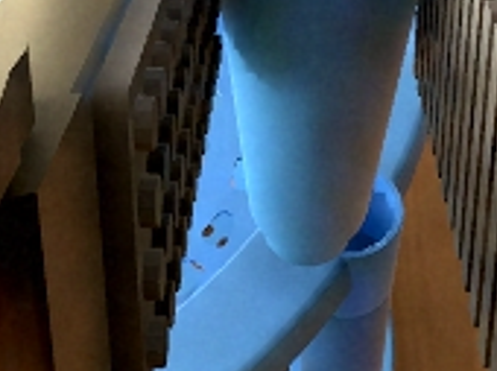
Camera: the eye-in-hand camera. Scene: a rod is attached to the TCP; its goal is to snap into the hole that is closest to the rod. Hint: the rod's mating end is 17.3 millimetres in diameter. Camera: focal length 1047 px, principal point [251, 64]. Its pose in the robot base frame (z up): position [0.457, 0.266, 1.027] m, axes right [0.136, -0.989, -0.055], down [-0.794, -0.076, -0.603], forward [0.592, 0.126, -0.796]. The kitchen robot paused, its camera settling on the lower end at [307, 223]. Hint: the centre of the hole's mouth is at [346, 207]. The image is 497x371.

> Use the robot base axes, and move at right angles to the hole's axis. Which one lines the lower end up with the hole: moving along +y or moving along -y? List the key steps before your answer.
Move right ≈ 7.7 mm, along [0.09, -1.00, 0.00]
Move farther from the camera ≈ 8.0 mm, along [1.00, 0.09, 0.00]
y: 7.7 × -1.0 + 8.0 × 0.09 = -7.0 mm
=> -y

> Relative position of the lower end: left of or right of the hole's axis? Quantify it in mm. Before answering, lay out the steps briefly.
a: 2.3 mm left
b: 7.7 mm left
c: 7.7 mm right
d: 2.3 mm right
Lower end at [307, 223], hole at [346, 207]
Gap along the axis ≈ 7.9 mm
Pushed straight in, it lands at [308, 242]
Its miss has a component of 38.6 px left
Scale that way ≈ 5.03 px/mm
Offset = 38.6 / 5.03 = 7.7 mm
=> b

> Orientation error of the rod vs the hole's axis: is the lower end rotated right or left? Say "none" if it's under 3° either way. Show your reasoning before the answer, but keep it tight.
Lower end at [307, 223]
50 mm back along its center line: [311, 132]
If it were straight, that would be at [303, 66]
The difference has a component of 9.2 px right
At about 6.64 px/mm, that's 9.2 / 6.64 = 1.4 mm
Its tail end leans asin(1.4 / 50) = 2° that way, so its lower end points left
=> none

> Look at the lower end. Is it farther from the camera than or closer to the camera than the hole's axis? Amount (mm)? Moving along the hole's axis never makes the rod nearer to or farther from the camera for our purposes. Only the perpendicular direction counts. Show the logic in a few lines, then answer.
Lower end at [307, 223], hole at [346, 207]
Gap along the axis ≈ 7.9 mm
Pushed straight in, it lands at [308, 242]
Its miss has a component of 35.6 px closer to the camera
Scale that way ≈ 4.46 px/mm
Offset = 35.6 / 4.46 = 8.0 mm
=> Closer, 8.0 mm

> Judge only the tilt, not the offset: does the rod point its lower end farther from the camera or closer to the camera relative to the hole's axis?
Farther

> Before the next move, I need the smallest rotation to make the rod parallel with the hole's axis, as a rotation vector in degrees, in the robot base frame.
[-3, 13, 0]

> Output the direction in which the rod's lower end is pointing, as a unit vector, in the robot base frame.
[0.22, 0.05, -0.97]

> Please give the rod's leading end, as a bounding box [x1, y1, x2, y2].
[262, 180, 352, 267]

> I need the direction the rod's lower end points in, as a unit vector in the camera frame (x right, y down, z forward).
[0.04, 0.41, 0.91]

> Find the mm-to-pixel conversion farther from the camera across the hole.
4.4
